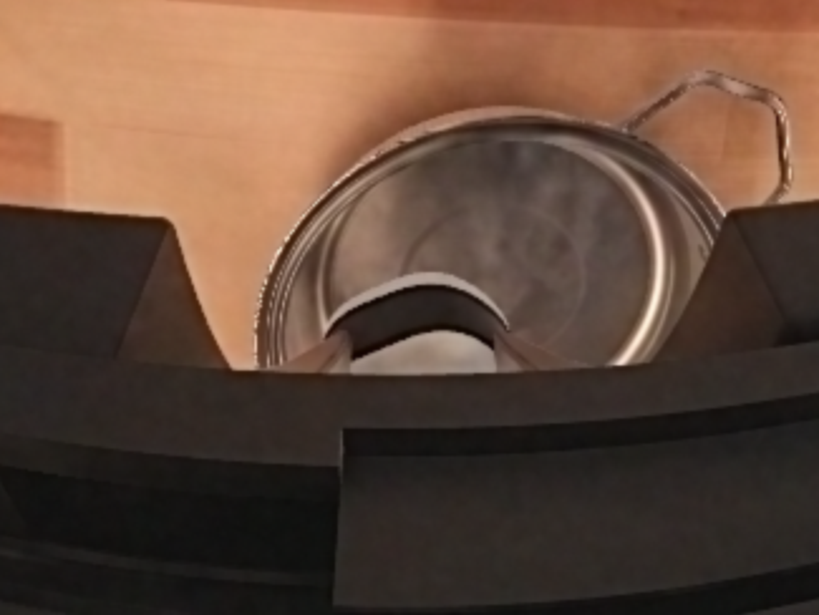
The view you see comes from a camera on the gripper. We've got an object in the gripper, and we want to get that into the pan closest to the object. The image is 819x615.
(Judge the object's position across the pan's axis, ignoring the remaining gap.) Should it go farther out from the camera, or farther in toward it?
Farther out from the camera, 5.2 mm.
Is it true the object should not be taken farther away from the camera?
No
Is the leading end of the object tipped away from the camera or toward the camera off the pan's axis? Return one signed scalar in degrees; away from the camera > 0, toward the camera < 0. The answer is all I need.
+3.4
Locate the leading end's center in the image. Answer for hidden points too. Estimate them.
(416, 349)
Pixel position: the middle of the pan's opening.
(509, 353)
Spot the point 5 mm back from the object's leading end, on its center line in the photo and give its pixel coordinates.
(417, 362)
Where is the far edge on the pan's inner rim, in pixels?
(529, 528)
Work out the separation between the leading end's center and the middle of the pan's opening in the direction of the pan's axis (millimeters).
2.0 mm
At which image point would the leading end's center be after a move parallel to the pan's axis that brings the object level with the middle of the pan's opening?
(416, 344)
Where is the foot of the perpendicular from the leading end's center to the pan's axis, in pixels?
(510, 358)
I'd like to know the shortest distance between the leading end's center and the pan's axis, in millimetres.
18.1 mm
